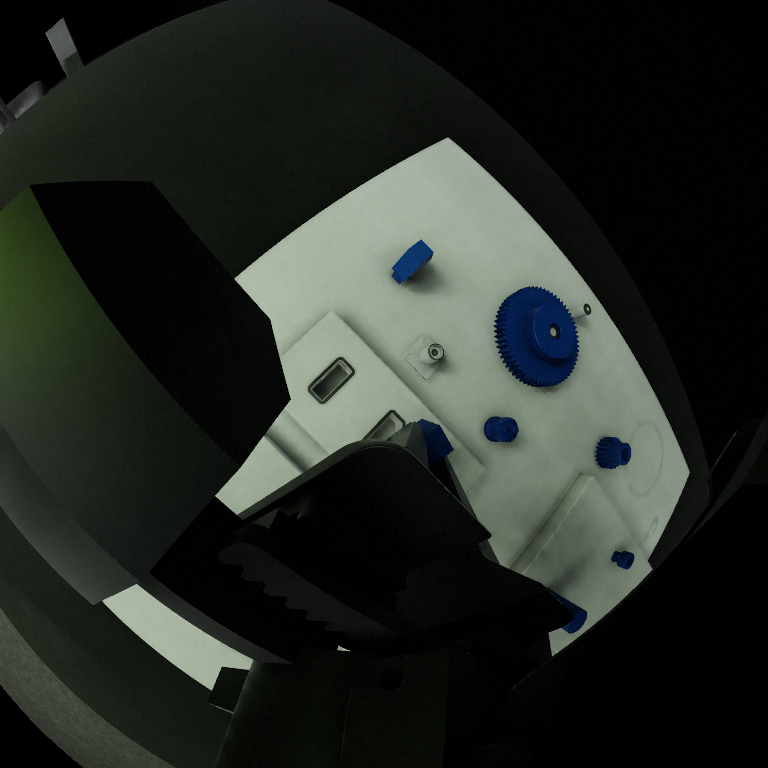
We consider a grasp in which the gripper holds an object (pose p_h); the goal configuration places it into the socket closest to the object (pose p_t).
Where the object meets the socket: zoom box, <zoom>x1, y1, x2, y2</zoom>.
<zoom>340, 390, 440, 490</zoom>
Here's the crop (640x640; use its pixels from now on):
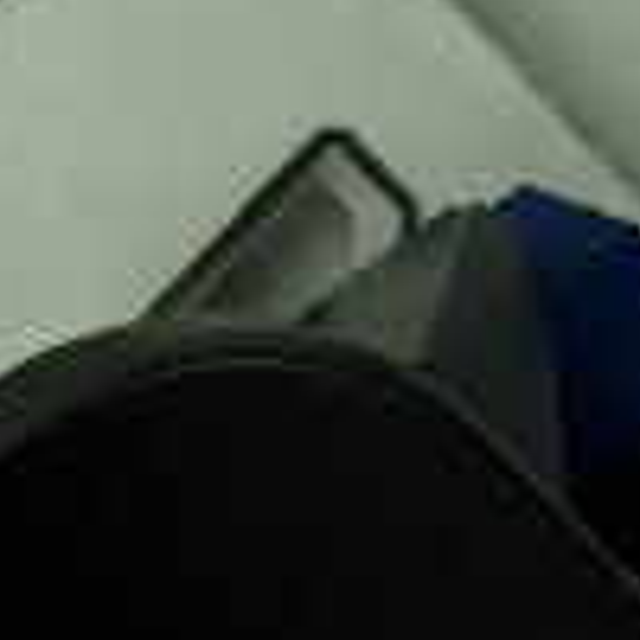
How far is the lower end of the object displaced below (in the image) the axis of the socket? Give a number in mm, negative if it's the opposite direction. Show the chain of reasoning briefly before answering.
Leading end at x=383, y=320, socket at x=296, y=289
Gap along the axis ≈ 15.3 mm
Pushed straight in, it lands at x=328, y=306
Its miss has a component of 17.4 px down in the image
Scale that way ≈ 13.22 px/mm
Offset = 17.4 / 13.22 = 1.3 mm
Answer: 1.3
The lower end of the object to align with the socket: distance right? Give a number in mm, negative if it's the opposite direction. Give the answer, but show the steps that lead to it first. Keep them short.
Leading end at x=383, y=320, socket at x=296, y=289
Gap along the axis ≈ 15.3 mm
Pushed straight in, it lands at x=328, y=306
Its miss has a component of 32.0 px right
Scale that way ≈ 12.92 px/mm
Offset = 32.0 / 12.92 = 2.5 mm
Answer: -2.5
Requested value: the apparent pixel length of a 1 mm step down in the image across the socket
13.3
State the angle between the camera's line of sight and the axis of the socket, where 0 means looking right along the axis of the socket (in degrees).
14°
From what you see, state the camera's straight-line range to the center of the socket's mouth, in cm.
16.2 cm
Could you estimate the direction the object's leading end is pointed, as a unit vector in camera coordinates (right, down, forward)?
[-0.32, -0.05, 0.95]
